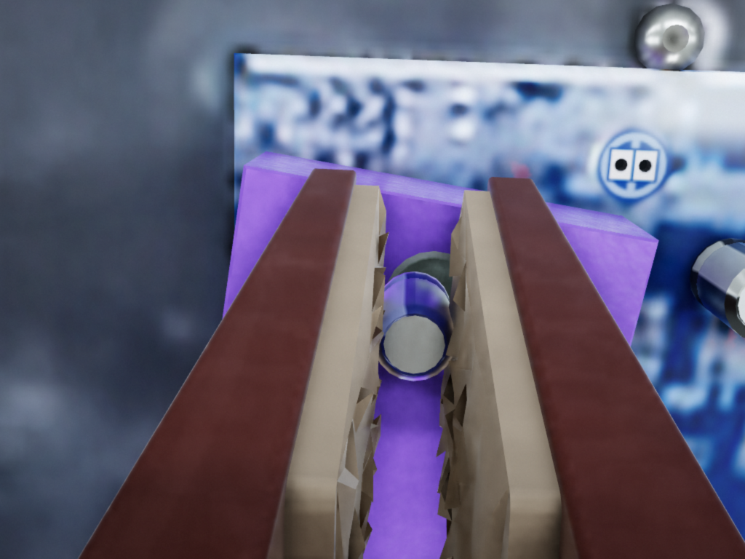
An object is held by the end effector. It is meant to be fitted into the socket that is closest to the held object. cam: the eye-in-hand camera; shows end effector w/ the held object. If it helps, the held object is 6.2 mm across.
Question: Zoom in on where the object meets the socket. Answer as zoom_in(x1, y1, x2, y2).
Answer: zoom_in(270, 180, 480, 390)
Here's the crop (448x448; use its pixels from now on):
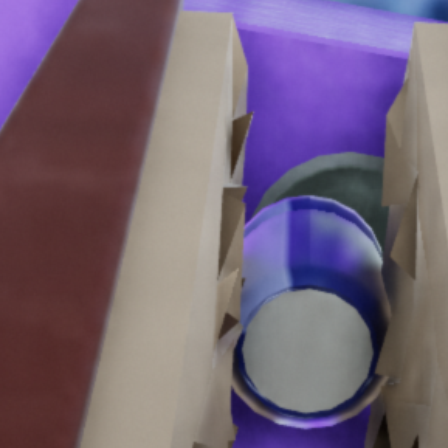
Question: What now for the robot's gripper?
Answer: Shift the object 2 mm to the right. Then slide it straight in.
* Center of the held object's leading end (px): (307, 265)
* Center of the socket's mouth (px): (347, 251)
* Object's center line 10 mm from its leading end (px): (307, 343)
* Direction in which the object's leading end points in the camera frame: [0.05, -0.25, 0.97]
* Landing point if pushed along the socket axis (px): (306, 257)
